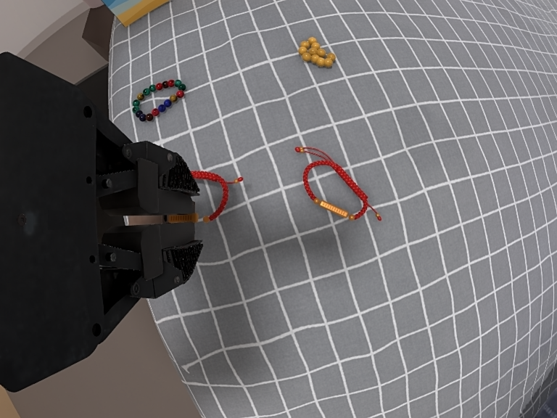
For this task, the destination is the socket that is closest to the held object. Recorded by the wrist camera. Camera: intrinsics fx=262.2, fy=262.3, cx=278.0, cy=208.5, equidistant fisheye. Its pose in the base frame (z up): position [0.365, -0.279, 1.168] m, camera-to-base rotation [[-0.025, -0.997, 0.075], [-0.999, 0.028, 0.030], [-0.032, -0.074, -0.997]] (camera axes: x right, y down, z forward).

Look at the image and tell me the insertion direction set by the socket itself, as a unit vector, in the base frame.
[0.01, 1.00, 0.00]
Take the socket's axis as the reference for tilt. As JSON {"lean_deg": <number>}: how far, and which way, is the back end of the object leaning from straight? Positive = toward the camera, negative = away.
{"lean_deg": 20}
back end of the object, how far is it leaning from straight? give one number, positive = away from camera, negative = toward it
-20°
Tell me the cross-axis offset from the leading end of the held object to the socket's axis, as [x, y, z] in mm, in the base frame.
[1.7, 0.0, -1.8]
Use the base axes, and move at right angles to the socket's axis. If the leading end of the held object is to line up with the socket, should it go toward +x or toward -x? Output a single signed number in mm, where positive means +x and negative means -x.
2
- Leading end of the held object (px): (169, 218)
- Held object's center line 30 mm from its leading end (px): (197, 217)
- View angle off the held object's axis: 45°
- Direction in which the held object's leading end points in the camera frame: [-0.93, 0.04, 0.36]
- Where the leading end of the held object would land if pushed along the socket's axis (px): (164, 218)
